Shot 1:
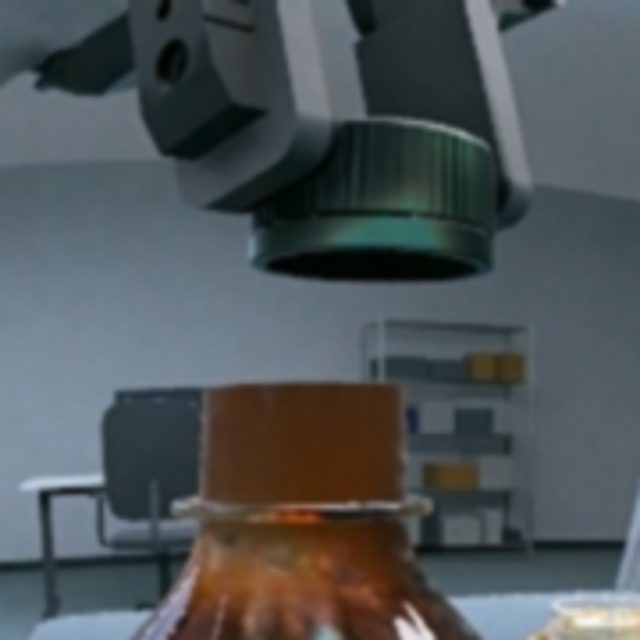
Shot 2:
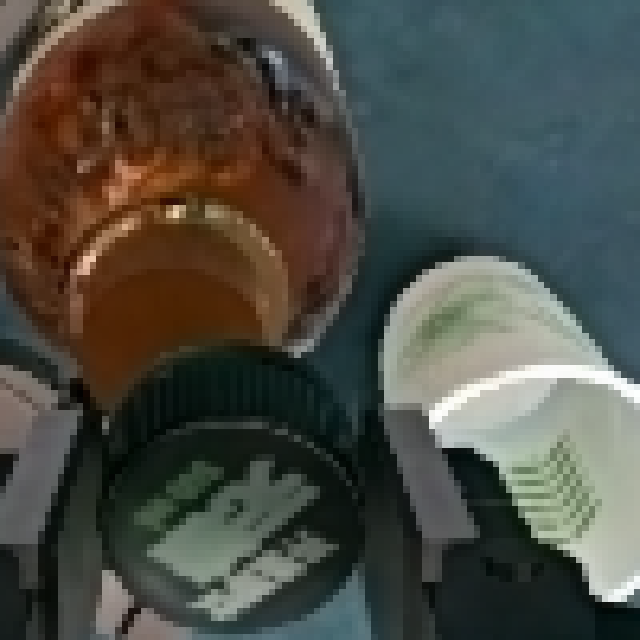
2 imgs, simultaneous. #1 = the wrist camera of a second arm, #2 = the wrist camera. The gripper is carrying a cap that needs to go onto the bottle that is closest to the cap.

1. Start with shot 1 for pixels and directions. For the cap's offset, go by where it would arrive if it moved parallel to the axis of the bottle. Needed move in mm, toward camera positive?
1.8 mm

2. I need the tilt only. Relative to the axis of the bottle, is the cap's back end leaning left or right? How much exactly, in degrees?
right, 1°

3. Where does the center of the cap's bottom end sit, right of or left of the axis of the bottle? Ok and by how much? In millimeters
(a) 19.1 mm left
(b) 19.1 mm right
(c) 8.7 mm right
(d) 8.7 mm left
c

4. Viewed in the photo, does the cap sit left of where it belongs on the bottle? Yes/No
No

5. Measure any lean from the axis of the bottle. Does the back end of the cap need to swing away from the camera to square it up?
Yes

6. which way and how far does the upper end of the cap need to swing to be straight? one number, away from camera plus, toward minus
+2°
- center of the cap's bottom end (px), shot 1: (371, 267)
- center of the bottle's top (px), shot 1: (304, 387)
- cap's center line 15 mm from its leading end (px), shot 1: (371, 156)
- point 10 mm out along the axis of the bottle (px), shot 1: (303, 309)
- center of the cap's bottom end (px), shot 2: (230, 449)
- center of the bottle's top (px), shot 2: (172, 354)
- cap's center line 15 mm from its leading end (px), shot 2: (230, 526)
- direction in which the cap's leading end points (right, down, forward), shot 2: [-0.02, -0.40, 0.92]
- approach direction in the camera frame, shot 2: [-0.02, -0.36, 0.93]
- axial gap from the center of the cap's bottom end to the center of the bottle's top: 15.8 mm
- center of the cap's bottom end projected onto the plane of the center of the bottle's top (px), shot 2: (230, 385)
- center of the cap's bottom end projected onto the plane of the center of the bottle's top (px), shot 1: (374, 388)
